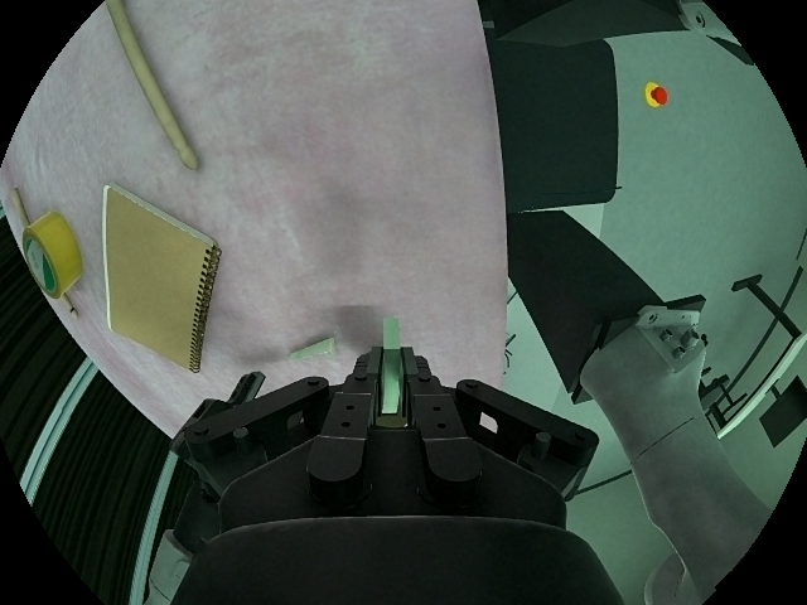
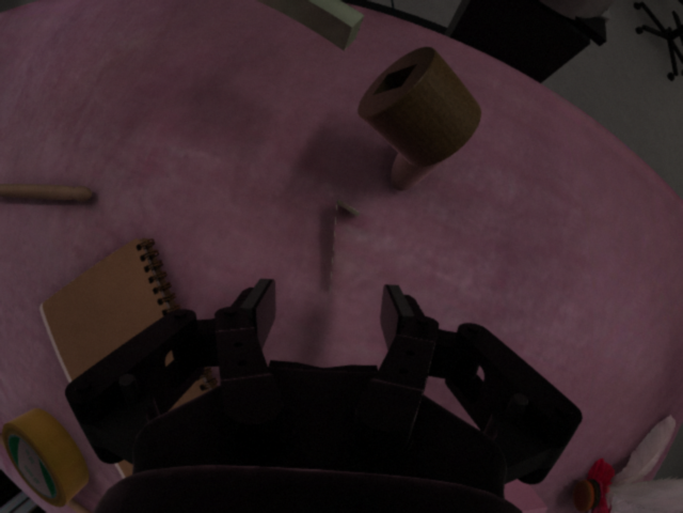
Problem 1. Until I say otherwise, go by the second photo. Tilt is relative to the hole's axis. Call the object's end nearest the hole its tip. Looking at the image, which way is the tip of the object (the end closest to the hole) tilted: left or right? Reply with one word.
right
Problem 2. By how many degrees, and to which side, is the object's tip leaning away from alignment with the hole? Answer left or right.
10 degrees, right
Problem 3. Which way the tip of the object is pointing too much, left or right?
It points too much to the right.
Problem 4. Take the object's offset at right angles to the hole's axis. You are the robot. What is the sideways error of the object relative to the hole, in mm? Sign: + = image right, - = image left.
+3 mm
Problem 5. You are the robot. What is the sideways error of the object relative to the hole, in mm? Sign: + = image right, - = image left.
+3 mm
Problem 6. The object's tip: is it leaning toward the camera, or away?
toward
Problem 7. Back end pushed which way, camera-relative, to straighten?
Toward the camera.
